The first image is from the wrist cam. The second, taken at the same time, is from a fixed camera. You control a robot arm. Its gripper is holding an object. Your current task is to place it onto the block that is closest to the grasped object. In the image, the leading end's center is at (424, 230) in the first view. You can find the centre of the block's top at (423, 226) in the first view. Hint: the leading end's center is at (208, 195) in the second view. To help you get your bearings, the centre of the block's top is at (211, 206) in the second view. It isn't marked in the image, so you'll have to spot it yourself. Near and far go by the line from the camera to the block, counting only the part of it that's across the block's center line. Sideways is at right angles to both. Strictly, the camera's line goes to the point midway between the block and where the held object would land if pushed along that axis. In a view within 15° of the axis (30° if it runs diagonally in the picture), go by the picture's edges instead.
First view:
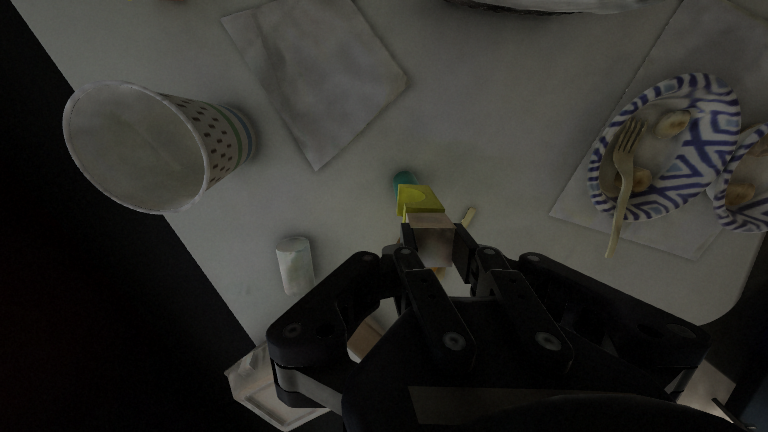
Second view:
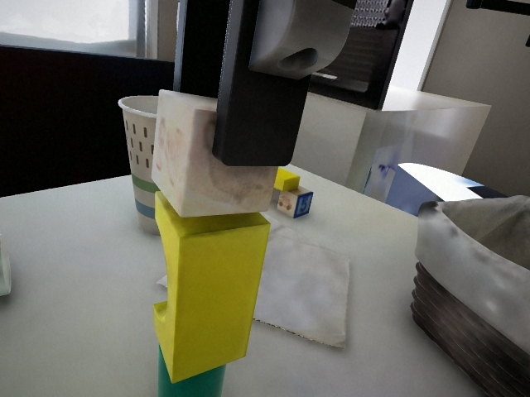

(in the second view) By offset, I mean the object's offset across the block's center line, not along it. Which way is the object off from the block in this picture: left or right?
left
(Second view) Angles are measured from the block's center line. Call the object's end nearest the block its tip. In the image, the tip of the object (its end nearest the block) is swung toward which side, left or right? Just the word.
left
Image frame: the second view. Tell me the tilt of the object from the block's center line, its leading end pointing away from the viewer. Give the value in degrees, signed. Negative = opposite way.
-3
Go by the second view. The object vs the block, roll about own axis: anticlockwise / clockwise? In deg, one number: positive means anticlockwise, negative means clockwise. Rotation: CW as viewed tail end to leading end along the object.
+3
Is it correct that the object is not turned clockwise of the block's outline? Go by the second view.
Yes
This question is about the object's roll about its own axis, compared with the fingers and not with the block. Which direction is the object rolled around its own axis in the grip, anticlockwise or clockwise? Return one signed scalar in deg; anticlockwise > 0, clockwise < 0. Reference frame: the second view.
0
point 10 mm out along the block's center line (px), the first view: (425, 232)
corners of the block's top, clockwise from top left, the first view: (405, 207), (445, 208), (439, 243), (402, 242)
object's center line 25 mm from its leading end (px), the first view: (431, 245)
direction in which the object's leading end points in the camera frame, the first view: [-0.02, -0.33, 0.94]
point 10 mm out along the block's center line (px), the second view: (214, 178)
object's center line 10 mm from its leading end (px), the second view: (213, 165)
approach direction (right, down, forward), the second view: [-0.16, 0.90, 0.41]
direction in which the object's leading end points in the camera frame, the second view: [-0.21, 0.91, 0.36]
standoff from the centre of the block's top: 4.6 mm
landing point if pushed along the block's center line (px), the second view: (207, 207)
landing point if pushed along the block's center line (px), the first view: (423, 227)
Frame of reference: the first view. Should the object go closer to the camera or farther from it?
Closer
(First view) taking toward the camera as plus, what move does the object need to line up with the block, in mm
+1.5 mm
